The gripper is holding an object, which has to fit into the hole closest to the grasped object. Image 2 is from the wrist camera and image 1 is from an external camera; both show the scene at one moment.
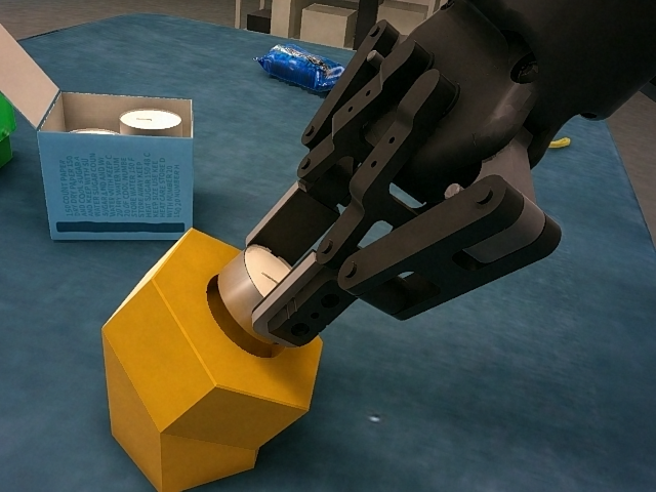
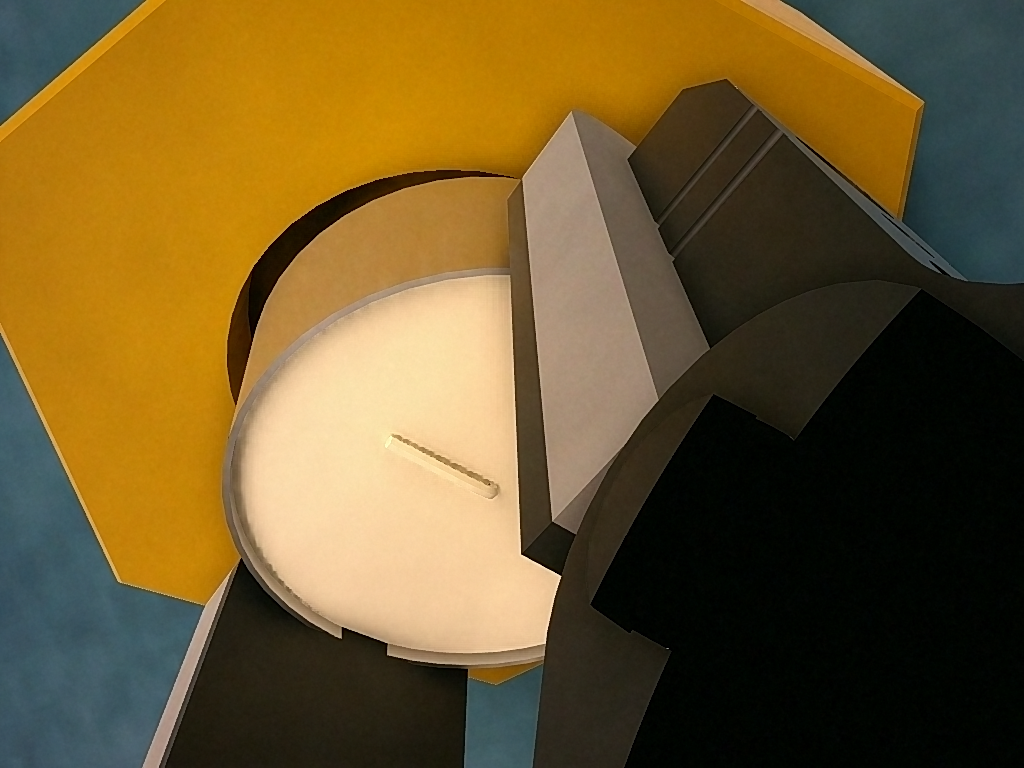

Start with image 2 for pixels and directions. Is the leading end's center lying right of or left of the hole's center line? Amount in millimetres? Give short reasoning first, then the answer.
Leading end at (478, 383), hole at (455, 384)
Gap along the axis ≈ 3.1 mm
Pushed straight in, it lands at (477, 364)
Its miss has a component of 21.8 px right
Scale that way ≈ 11.11 px/mm
Offset = 21.8 / 11.11 = 2.0 mm
Answer: 2.0 mm right
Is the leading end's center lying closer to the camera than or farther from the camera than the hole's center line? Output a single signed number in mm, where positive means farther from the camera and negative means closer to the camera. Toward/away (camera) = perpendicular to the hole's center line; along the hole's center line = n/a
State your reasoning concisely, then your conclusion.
Image 2: leading end at (478, 383), hole at (455, 384)
Image 1: leading end at (253, 304), hole at (248, 314)
Let g be the gap along the axis, d the offset away from image 2's camera, and s the offset to the right in image 2
s ≈ 2.0 mm
In image 2 it looks -0.1 mm out along the axis: 0.57 g + 0.82 d - 0.02 s = -0.1
In image 1 it looks 4.0 mm out along the axis: 0.84 g - 0.2 d + 0.5 s = 4.0
Solving: g = 3.0 mm, d = -2.2 mm
Answer: -2.2
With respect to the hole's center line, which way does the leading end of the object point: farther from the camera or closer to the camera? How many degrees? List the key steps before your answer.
If it were straight, the object would be seen about 35° from end-on
It's seen about 35° from end-on
Its back end leans 35 - 35 = 0°
Answer: 0°
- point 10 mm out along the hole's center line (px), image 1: (264, 299)
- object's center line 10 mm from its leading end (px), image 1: (271, 290)
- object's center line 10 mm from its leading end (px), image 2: (487, 457)
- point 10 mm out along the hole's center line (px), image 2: (454, 454)
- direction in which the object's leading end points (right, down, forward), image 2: [-0.10, -0.57, 0.81]
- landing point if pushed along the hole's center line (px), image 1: (248, 309)
